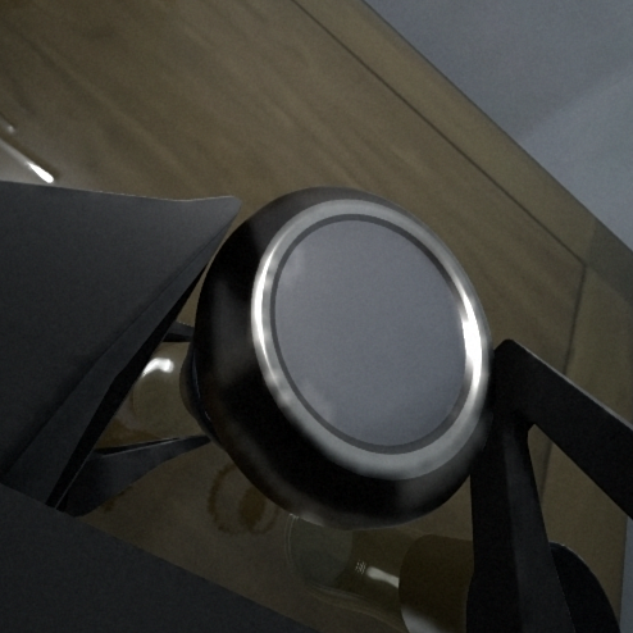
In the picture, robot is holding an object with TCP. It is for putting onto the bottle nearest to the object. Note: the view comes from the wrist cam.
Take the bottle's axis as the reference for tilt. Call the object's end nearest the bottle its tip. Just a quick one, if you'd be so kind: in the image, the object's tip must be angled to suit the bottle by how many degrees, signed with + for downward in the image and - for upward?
-4°
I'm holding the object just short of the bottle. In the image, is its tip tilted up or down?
Down
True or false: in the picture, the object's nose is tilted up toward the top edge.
False
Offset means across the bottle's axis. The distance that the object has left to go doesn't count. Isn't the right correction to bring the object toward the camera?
No
